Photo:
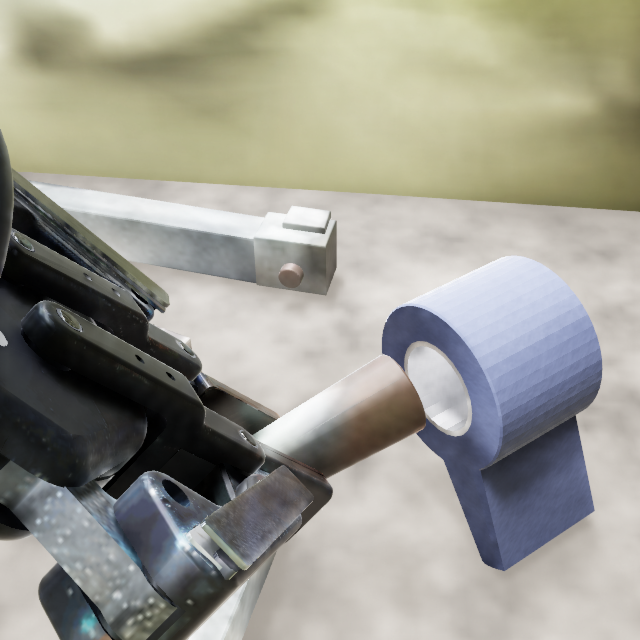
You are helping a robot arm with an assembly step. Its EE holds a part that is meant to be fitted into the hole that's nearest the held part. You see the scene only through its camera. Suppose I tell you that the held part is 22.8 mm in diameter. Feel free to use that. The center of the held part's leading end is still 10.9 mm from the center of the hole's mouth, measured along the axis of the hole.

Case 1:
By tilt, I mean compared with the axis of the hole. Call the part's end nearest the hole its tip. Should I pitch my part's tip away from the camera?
Yes.
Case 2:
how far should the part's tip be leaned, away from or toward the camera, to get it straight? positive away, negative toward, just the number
+11.5°
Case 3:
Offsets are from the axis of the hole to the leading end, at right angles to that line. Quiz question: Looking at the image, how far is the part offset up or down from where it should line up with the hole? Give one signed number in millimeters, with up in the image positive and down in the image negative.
+3.7 mm
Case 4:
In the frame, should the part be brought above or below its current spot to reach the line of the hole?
Below
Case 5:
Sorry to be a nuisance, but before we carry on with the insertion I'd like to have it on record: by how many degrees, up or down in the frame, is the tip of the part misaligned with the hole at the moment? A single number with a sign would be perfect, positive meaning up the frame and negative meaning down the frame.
+2.0°
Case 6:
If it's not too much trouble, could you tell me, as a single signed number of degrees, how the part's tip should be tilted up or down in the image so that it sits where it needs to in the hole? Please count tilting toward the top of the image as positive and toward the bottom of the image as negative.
-2.0°
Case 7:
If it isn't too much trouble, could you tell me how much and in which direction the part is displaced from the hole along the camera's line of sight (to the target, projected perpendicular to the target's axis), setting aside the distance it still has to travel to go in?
2.2 mm toward the camera
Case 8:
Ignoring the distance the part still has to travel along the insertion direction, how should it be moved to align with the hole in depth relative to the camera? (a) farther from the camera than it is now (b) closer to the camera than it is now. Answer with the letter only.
a
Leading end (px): [403, 391]
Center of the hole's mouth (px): [436, 388]
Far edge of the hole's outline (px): [416, 399]
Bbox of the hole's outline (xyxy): [407, 346, 468, 431]
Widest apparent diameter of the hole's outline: 94 px
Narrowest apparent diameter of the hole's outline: 47 px
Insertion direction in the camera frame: [0.82, -0.38, 0.44]
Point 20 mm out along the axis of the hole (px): [379, 419]
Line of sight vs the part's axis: 73.0°
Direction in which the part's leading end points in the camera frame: [0.85, -0.46, 0.25]
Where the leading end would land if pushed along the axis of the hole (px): [434, 375]
